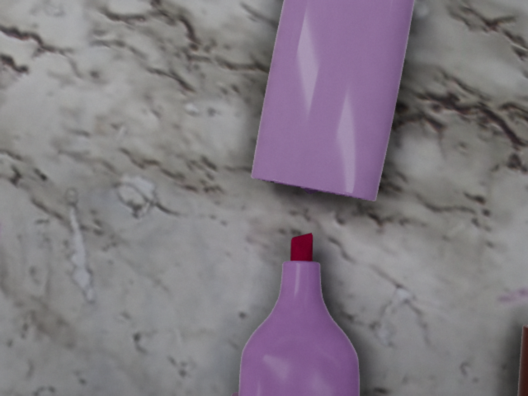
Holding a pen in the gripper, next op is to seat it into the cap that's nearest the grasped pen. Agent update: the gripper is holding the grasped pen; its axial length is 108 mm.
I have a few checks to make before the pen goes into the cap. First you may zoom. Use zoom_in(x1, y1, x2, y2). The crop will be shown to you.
zoom_in(160, 120, 410, 370)
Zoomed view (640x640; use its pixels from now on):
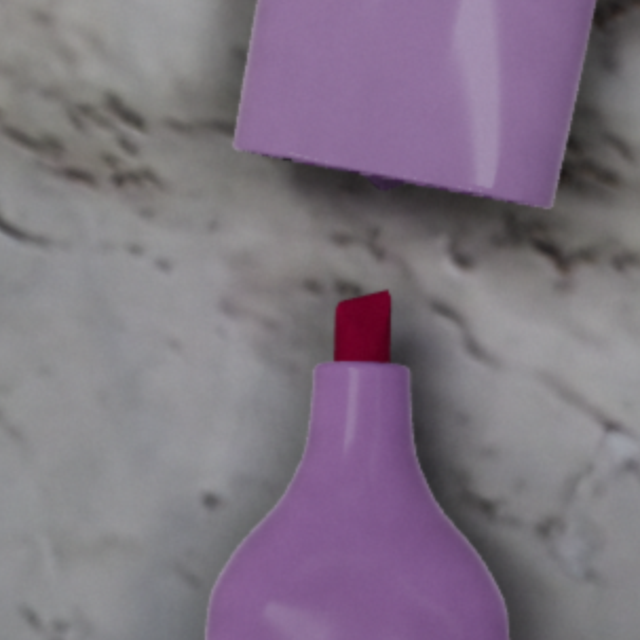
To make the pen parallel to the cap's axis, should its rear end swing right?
No
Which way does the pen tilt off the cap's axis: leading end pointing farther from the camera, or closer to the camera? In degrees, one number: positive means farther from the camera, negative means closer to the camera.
12
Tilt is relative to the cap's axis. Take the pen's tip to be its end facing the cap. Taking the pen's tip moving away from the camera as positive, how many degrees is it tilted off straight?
12°
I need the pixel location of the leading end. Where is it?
[363, 289]
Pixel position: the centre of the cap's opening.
[391, 178]
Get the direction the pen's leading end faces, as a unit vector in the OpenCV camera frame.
[0.03, -0.98, 0.20]
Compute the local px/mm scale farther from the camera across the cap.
0.1
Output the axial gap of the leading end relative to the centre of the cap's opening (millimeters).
9 mm
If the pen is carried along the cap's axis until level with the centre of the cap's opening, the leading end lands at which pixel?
[384, 177]
